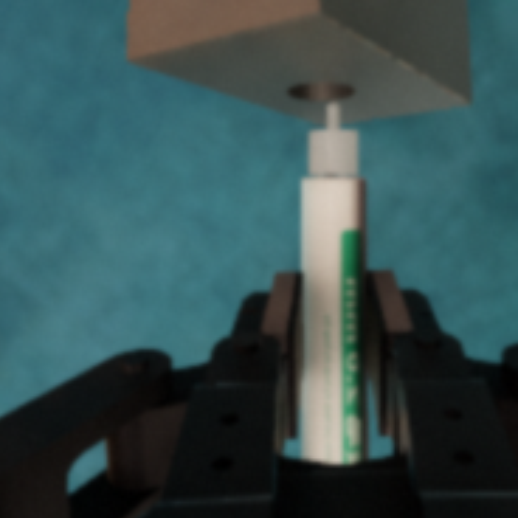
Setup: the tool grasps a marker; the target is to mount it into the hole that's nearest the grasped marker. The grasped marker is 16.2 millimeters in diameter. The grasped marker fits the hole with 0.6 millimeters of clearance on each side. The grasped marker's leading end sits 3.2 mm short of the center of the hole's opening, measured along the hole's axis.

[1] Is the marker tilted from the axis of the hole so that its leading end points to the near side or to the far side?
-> Near side
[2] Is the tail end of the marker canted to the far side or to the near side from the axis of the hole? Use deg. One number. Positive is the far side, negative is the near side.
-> +6
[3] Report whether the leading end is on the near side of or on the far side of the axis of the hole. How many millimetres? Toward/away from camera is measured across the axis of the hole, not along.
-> Unclear from this view: somewhere between 11 mm to the near side and 1 mm to the far side. I'd look again from closer, or from another side.
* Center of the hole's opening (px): (321, 92)
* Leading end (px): (333, 101)
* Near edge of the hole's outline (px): (321, 82)
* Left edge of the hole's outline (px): (287, 92)
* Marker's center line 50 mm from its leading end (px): (334, 304)
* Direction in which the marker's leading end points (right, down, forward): [-0.01, -1.00, 0.06]
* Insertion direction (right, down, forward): [-0.02, -0.99, 0.16]
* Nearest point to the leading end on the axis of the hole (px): (321, 104)
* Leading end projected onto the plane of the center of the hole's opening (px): (333, 89)
